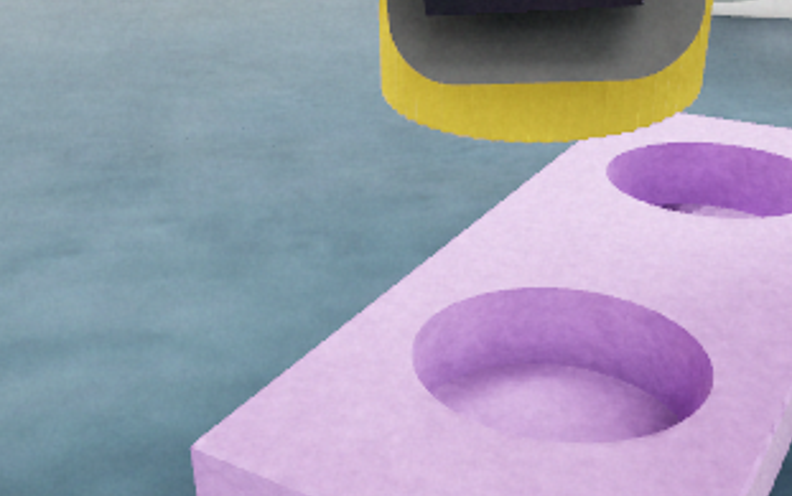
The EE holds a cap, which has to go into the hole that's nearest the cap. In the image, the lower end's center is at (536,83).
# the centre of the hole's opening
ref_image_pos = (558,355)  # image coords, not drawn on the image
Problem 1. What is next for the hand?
Tilt the cap's tail end 4° further from the camera, pivoting on its lower end. Move the cap 5 mm to the right. Then guide it straight in.
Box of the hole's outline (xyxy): [411, 287, 713, 443]
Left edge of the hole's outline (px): (412,342)
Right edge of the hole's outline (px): (713,368)
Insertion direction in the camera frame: [0.03, 0.85, 0.53]
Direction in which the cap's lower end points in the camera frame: [0.07, 0.81, 0.58]
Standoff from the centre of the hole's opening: 30 mm
